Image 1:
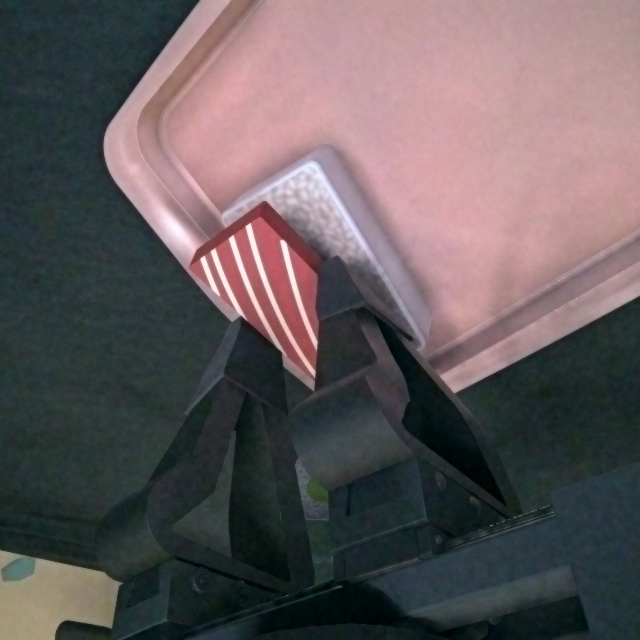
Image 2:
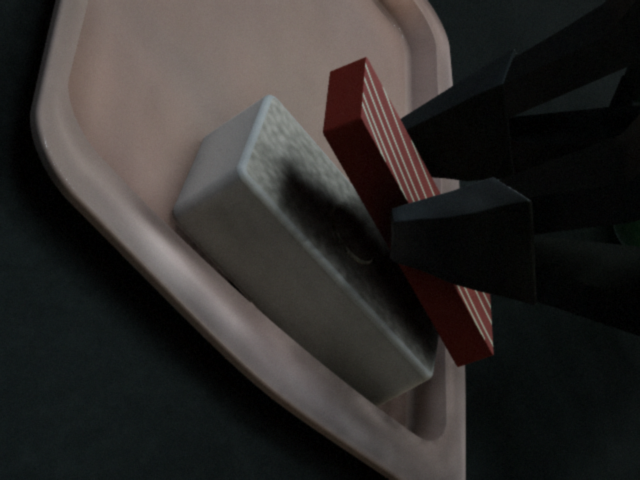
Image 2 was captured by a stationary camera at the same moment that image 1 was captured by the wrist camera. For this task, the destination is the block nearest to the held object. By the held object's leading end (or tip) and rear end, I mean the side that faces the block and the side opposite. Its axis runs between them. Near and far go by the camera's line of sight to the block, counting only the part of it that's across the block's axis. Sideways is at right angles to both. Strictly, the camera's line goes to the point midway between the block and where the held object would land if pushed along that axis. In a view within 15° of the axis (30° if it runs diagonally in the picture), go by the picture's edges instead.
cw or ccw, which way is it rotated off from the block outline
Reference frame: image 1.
ccw
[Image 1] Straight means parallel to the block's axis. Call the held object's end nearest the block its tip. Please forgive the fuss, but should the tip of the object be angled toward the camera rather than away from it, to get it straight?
No
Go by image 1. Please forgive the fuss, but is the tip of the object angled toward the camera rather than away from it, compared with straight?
Yes
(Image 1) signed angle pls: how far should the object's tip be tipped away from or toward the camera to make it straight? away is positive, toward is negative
+3.6°
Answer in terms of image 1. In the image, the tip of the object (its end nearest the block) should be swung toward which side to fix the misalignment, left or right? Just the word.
right
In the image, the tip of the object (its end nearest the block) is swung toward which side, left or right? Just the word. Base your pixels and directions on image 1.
left
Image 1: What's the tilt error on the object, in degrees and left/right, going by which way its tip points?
13.1° left
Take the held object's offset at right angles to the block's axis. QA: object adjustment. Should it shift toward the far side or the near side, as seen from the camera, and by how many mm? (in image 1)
Near side, 3 mm
